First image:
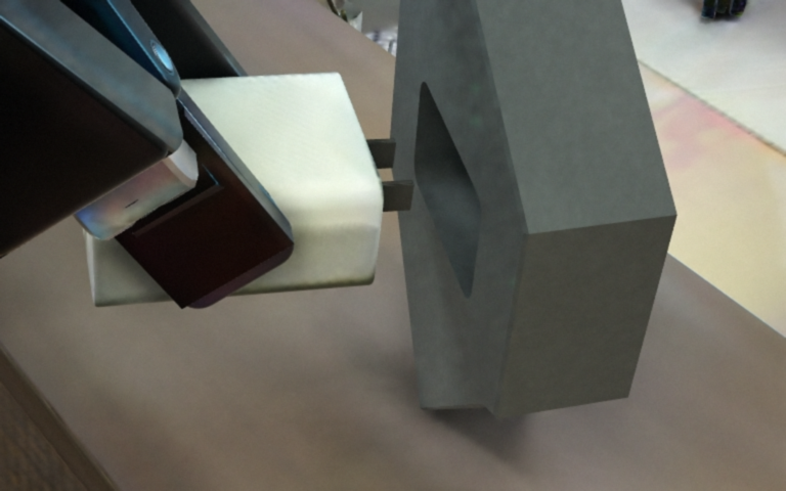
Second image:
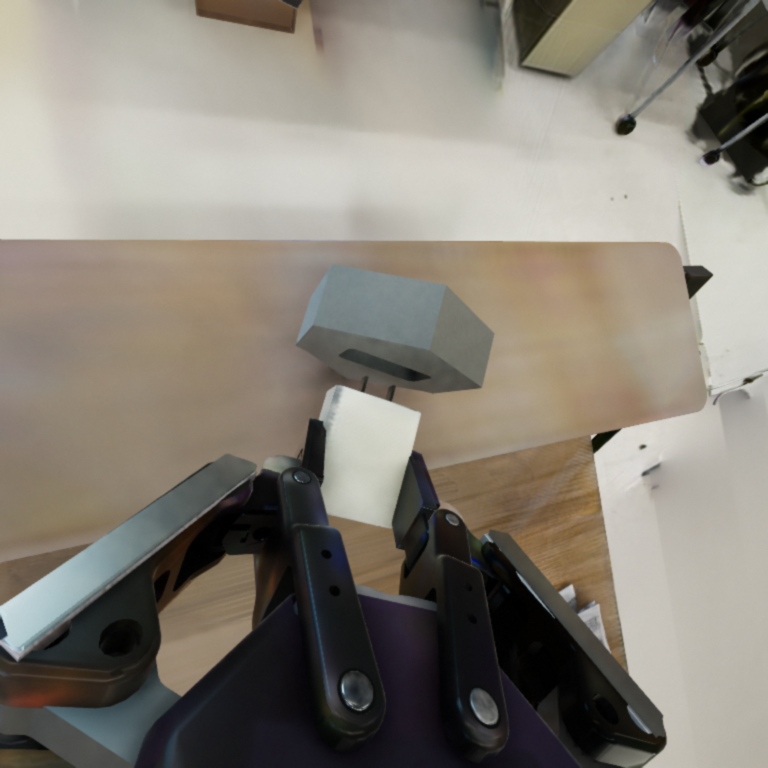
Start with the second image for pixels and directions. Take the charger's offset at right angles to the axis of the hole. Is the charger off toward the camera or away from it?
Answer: toward
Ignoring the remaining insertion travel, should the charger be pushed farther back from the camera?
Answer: Yes.
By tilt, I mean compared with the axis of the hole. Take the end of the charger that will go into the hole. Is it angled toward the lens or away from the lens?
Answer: Away from the lens
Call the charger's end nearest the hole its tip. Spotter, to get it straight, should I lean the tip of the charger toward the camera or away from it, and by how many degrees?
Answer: Toward the camera, 3°
